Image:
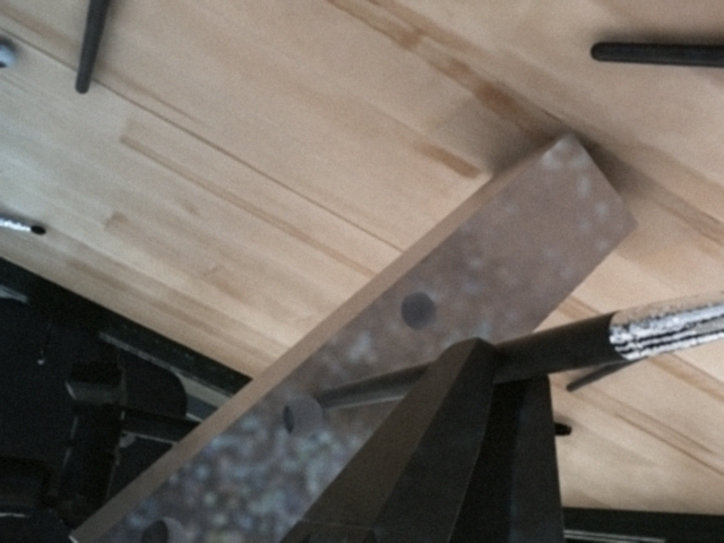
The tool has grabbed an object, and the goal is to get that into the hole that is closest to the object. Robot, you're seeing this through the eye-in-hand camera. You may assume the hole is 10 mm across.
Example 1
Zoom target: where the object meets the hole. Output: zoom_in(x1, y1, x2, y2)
zoom_in(240, 320, 400, 480)
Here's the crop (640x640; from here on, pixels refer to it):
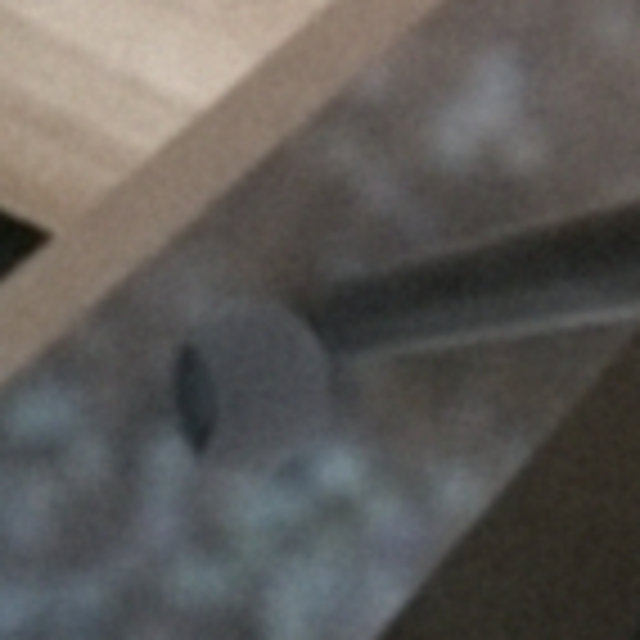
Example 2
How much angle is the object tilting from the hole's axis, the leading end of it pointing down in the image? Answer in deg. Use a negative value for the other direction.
-0.1
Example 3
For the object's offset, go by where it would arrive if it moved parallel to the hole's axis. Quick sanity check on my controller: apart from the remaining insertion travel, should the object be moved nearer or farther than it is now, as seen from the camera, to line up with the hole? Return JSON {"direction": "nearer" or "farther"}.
{"direction": "nearer"}
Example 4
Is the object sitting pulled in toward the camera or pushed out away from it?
Pushed out away from the camera, 6.3 mm.
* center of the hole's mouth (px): (249, 385)
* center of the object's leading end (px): (347, 318)
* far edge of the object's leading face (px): (381, 311)
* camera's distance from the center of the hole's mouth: 20.1 cm
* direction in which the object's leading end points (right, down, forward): [-0.39, 0.21, 0.90]
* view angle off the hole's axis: 19.4 deg
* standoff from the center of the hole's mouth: 0.10 cm
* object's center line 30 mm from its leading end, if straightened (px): (556, 270)
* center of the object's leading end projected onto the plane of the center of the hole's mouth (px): (341, 319)
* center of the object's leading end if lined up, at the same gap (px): (255, 384)
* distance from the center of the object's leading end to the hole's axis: 0.69 cm
